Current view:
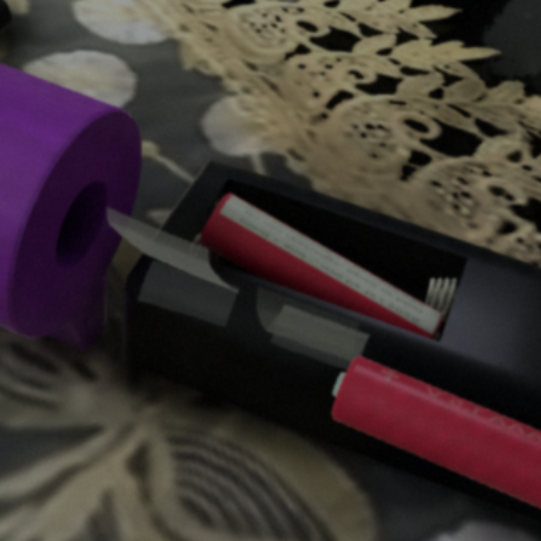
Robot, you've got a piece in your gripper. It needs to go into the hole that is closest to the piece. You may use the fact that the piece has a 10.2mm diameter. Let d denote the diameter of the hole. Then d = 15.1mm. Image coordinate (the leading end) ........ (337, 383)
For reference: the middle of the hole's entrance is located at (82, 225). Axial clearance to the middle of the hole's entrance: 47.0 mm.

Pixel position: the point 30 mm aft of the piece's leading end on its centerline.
(525, 463)

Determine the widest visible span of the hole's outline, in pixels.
95 px

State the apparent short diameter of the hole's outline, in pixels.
37 px

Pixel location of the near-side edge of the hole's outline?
(64, 216)

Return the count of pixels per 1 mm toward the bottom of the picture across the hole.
6.3

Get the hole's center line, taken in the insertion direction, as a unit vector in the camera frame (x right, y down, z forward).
[-0.92, -0.35, 0.19]

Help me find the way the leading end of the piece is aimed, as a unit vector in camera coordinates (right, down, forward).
[-0.92, -0.35, 0.19]

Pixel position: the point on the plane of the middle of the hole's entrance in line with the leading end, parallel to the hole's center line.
(66, 271)

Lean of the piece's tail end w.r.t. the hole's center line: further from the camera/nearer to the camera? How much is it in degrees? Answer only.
0 degrees

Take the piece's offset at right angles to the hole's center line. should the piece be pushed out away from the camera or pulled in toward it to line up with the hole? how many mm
pulled in toward the camera, 1.8 mm

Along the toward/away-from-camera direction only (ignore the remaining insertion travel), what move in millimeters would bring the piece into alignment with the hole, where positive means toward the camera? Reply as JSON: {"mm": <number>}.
{"mm": 1.8}
